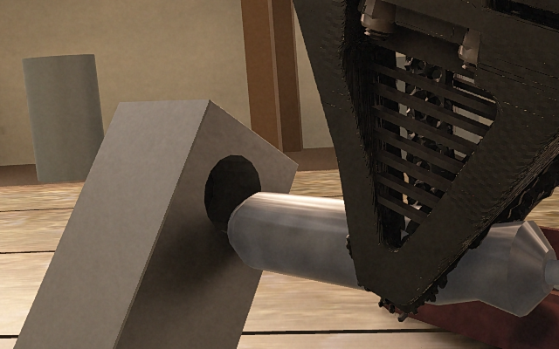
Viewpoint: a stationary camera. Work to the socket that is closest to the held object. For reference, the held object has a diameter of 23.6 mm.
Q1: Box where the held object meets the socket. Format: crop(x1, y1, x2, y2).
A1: crop(160, 89, 420, 349)
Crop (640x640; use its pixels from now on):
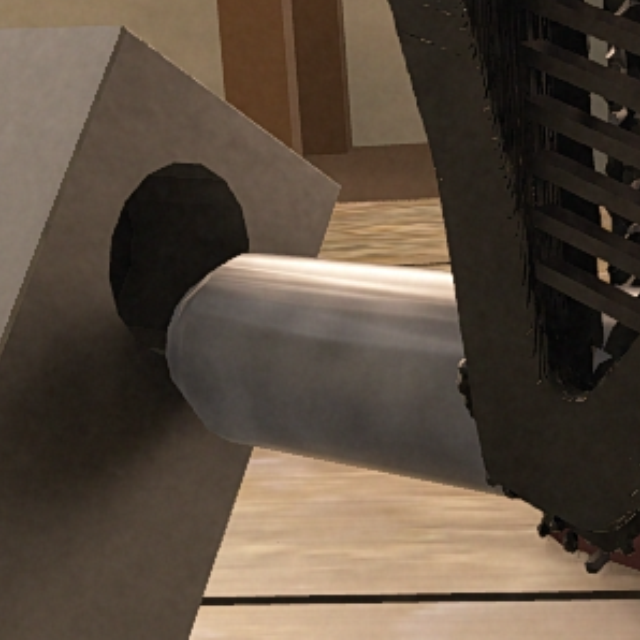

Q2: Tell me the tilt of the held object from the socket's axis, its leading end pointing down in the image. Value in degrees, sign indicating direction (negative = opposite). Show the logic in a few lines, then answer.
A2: Leading end at (205, 340)
30 mm back along its center line: (388, 366)
If it were straight, that would be at (387, 368)
The difference has a component of 1.9 px up in the image
At about 8.63 px/mm, that's 1.9 / 8.63 = 0.2 mm
Its tail end leans asin(0.2 / 30) = 0° that way
Final answer: 0

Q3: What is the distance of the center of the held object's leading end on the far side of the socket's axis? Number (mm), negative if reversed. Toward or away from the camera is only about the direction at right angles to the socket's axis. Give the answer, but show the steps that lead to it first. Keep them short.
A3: Leading end at (205, 340), socket at (182, 258)
Gap along the axis ≈ 3.0 mm
Pushed straight in, it lands at (189, 338)
Its miss has a component of 17.4 px farther from the camera
Scale that way ≈ 5.51 px/mm
Offset = 17.4 / 5.51 = 3.2 mm
Final answer: +3.2

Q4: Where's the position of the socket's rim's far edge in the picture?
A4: (248, 269)

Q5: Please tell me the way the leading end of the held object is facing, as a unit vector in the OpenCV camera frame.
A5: [-0.75, -0.05, 0.66]

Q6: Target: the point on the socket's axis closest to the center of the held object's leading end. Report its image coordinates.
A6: (198, 260)

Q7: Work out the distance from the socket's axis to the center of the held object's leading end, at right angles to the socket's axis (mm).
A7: 10.5 mm
